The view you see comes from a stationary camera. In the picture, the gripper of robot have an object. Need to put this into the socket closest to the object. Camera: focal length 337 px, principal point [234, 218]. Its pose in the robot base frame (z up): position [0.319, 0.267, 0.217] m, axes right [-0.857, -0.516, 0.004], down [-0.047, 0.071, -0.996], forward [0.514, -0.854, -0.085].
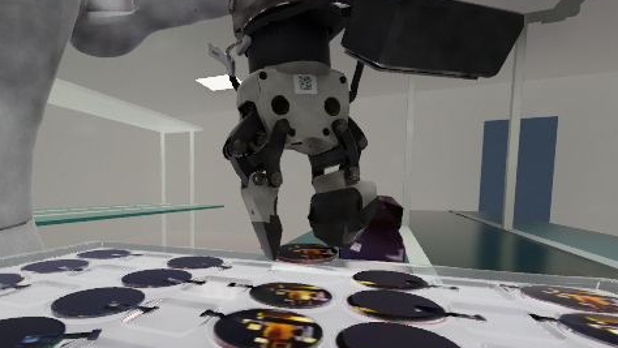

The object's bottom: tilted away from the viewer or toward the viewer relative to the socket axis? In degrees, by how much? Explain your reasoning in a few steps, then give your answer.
If it were straight, the object would be seen about 79° from end-on
It's seen about 74° from end-on
Its tail end leans 79 - 74 = 5° toward the viewer, so its bottom points away from the viewer
Answer: Away, 5°
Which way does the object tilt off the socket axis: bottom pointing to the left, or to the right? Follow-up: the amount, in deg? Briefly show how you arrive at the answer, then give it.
Bottom at [304, 255]
10 mm back along its center line: [304, 241]
If it were straight, that would be at [304, 241]
The difference has a component of 0.3 px to the left
At about 1.45 px/mm, that's 0.3 / 1.45 = 0.2 mm
Its tail end leans asin(0.2 / 10) = 1° that way, so its bottom points to the right
Answer: Right, 1°
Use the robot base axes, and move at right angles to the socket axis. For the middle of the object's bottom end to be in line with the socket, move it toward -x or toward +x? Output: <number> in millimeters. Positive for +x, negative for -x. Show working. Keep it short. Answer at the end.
Move to the right ≈ 2.0 mm, along [-0.95, -0.32, 0.00]
Move away from the viewer ≈ -3.8 mm, along [0.32, -0.95, 0.00]
x: 2.0 × -0.95 + -3.8 × 0.32 = -3.1 mm
Answer: -3.1
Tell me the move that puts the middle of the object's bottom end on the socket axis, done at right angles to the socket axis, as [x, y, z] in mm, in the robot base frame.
[-3.1, 2.9, 0.0]
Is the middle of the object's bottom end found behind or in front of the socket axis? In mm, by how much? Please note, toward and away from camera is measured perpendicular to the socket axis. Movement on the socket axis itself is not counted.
Hard to tell from this view: somewhere between 9.0 mm in front and 7.0 mm behind. A closer look or another angle would help.
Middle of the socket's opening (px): [307, 272]
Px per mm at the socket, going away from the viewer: 0.3
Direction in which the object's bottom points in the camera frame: [0.04, 0.99, 0.17]
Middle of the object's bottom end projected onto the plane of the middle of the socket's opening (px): [304, 271]
